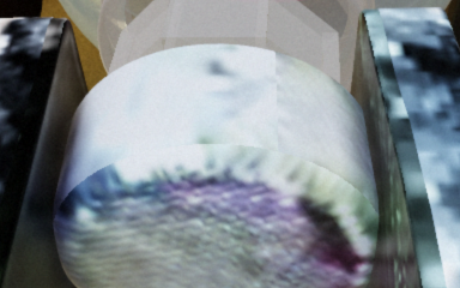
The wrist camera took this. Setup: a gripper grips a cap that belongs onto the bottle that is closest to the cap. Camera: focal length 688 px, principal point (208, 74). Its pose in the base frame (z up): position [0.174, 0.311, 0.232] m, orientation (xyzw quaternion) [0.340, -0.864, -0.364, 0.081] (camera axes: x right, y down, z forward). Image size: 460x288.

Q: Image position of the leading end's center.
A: (220, 158)
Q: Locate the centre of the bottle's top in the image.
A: (222, 124)
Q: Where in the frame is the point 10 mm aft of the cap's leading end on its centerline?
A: (217, 256)
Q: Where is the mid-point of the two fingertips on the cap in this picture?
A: (221, 99)
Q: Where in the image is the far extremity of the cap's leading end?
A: (209, 245)
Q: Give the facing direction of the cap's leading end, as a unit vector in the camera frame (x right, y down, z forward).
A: [0.03, -0.67, 0.74]
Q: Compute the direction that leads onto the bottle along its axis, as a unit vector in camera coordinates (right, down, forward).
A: [0.11, -0.68, 0.72]
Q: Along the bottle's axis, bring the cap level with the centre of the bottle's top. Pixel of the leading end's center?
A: (221, 144)
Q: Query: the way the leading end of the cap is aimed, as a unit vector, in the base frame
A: [0.04, 0.06, -1.00]
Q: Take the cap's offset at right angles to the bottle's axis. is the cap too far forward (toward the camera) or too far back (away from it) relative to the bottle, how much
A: too far back, 3 mm
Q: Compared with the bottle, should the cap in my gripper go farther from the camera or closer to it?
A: It should go closer to the camera.
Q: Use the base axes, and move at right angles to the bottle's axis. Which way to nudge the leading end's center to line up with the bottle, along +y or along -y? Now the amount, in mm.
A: -y, 2 mm
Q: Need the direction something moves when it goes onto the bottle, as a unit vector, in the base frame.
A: [0.00, 0.00, -1.00]
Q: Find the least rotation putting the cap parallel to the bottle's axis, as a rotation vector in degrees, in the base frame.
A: [-4, 2, 0]
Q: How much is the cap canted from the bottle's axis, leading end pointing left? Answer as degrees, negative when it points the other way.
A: 4
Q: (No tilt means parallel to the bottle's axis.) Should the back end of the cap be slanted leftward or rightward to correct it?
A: It should be slanted leftward.
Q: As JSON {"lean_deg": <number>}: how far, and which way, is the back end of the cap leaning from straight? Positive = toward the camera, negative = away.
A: {"lean_deg": 2}
